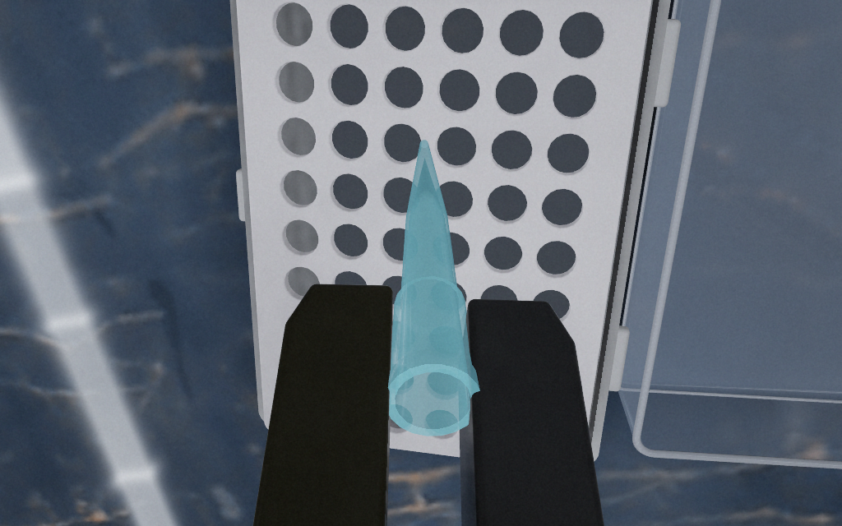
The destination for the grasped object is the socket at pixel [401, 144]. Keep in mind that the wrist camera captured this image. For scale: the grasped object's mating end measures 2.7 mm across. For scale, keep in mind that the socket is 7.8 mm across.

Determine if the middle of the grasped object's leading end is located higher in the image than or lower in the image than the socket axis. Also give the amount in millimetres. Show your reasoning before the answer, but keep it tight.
Leading end at (424, 143), socket at (401, 144)
Gap along the axis ≈ 2.8 mm
Pushed straight in, it lands at (426, 141)
Its miss has a component of 3.8 px toward the top of the picture
Scale that way ≈ 5.19 px/mm
Offset = 3.8 / 5.19 = 0.7 mm
Final answer: 0.7 mm higher
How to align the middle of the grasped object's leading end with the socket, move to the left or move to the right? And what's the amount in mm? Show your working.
Leading end at (424, 143), socket at (401, 144)
Gap along the axis ≈ 2.8 mm
Pushed straight in, it lands at (426, 141)
Its miss has a component of 25.0 px to the right
Scale that way ≈ 5.11 px/mm
Offset = 25.0 / 5.11 = 4.9 mm
Final answer: 4.9 mm left
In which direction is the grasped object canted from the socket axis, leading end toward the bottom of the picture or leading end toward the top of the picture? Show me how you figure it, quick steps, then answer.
Leading end at (424, 143)
50 mm back along its center line: (429, 289)
If it were straight, that would be at (357, 221)
The difference has a component of 68.3 px toward the bottom of the picture
At about 7.86 px/mm, that's 68.3 / 7.86 = 8.7 mm
Its rear end leans asin(8.7 / 50) = 10° that way, so its leading end points toward the top of the picture
Final answer: Up
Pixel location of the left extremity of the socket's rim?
(381, 143)
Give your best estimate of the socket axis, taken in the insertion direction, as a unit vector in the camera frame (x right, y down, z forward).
[0.16, -0.35, 0.92]
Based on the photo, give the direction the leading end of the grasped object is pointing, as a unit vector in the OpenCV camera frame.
[-0.01, -0.51, 0.86]
